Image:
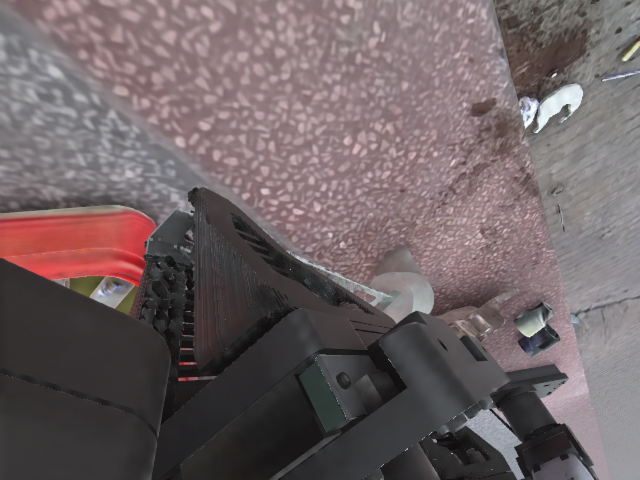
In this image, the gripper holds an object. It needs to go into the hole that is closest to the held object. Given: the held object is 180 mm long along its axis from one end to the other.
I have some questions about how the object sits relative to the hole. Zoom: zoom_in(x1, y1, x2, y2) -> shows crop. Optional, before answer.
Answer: zoom_in(330, 230, 430, 330)
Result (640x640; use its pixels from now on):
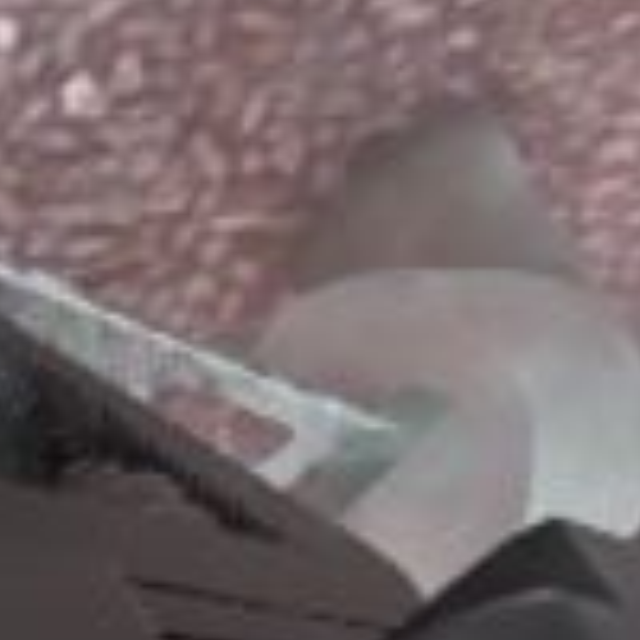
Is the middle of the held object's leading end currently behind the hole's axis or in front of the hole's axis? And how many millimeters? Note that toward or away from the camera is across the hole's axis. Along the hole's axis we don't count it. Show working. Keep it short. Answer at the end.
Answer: Leading end at (319, 475), hole at (375, 446)
Gap along the axis ≈ 6.9 mm
Pushed straight in, it lands at (350, 471)
Its miss has a component of 28.9 px away from the viewer
Scale that way ≈ 7.67 px/mm
Offset = 28.9 / 7.67 = 3.8 mm
Answer: 3.8 mm behind
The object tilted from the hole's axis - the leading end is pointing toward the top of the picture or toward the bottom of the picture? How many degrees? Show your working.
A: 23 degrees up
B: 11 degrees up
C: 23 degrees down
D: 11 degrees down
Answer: Leading end at (319, 475)
30 mm back along its center line: (206, 435)
If it were straight, that would be at (171, 496)
The difference has a component of 56.0 px toward the top of the picture
At about 9.91 px/mm, that's 56.0 / 9.91 = 5.7 mm
Its back end leans asin(5.7 / 30) = 11° that way, so its leading end points toward the bottom of the picture
Answer: D
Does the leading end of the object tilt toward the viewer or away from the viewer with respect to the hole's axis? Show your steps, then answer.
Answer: Leading end at (319, 475)
30 mm back along its center line: (206, 435)
If it were straight, that would be at (171, 496)
The difference has a component of 39.2 px toward the viewer
At about 8.13 px/mm, that's 39.2 / 8.13 = 4.8 mm
Its back end leans asin(4.8 / 30) = 9° that way, so its leading end points away from the viewer
Answer: away
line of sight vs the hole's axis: 29 degrees
